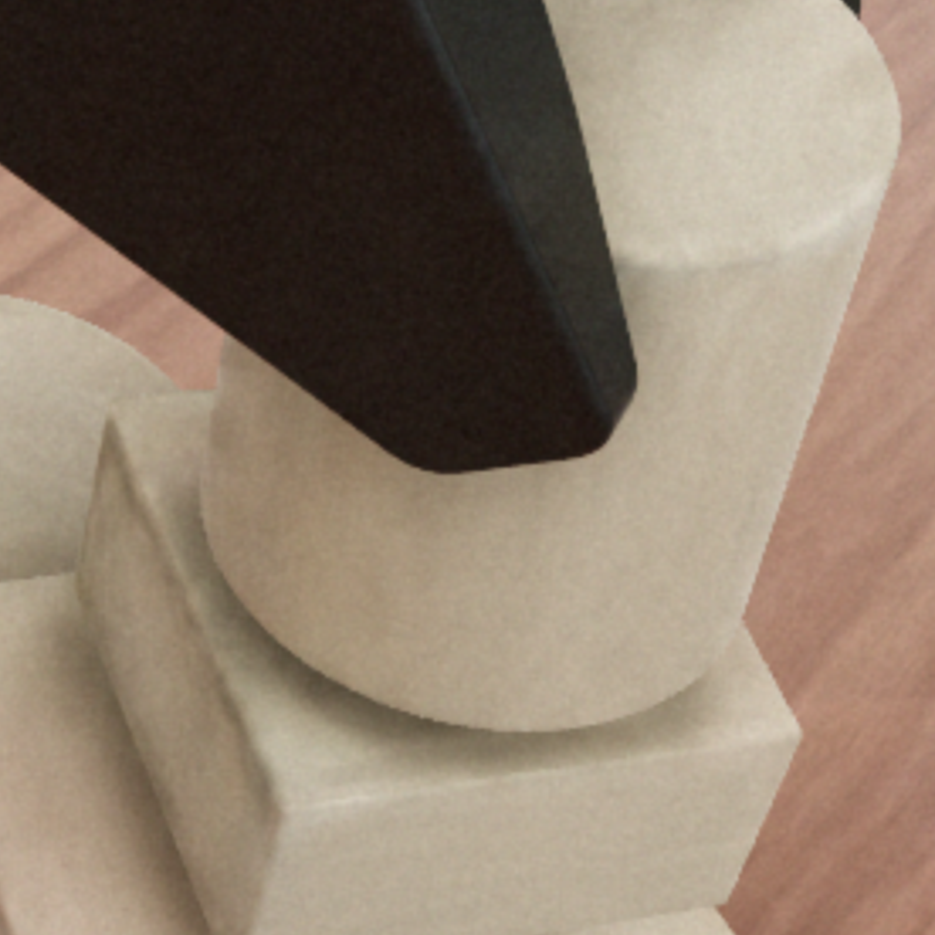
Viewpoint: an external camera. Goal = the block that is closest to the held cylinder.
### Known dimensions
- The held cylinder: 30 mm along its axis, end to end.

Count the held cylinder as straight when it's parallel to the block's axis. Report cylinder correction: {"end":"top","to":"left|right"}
{"end":"top","to":"right"}
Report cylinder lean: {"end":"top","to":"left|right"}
{"end":"top","to":"left"}
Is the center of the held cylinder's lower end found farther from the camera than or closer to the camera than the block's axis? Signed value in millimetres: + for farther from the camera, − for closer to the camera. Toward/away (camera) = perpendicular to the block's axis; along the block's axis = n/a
0
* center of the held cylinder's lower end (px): (478, 529)
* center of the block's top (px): (455, 562)
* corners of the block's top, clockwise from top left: (103, 390), (604, 350), (811, 735), (280, 810)
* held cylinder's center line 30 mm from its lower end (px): (598, 57)
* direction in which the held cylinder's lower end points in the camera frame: [-0.23, 0.64, 0.73]
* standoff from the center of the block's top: 2 mm
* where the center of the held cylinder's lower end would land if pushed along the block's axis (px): (467, 561)
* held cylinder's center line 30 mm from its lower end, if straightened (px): (625, 67)
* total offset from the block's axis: 1 mm
